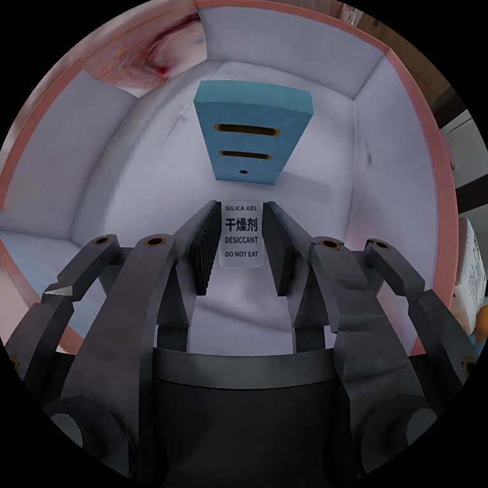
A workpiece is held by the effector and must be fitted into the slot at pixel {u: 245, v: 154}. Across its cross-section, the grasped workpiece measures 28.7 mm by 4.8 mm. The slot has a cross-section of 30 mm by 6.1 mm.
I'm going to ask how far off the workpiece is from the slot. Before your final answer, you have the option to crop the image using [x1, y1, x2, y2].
[170, 100, 350, 280]
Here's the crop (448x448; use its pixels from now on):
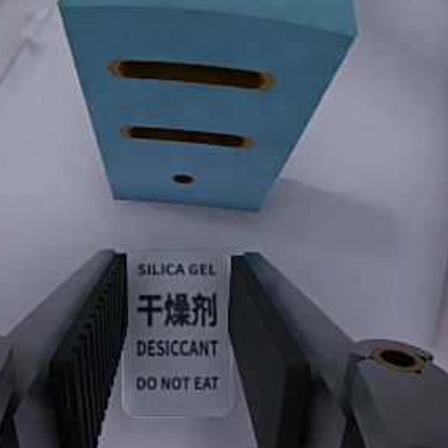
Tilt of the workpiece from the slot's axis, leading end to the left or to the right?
left
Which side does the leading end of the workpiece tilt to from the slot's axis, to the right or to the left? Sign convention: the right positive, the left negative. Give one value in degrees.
-5
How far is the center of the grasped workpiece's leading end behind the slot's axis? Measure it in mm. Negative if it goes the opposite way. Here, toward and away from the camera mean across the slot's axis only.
17
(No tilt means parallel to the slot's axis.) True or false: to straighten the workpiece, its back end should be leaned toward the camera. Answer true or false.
false
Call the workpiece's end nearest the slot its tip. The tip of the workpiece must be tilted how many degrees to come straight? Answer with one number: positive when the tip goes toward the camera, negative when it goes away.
+4°
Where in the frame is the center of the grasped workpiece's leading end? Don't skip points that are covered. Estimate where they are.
[177, 249]
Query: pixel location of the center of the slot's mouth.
[186, 136]
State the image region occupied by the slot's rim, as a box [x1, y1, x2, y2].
[127, 127, 244, 146]
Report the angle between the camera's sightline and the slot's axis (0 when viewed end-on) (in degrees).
59
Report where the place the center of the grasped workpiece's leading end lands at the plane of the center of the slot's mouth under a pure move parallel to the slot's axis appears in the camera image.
[185, 165]
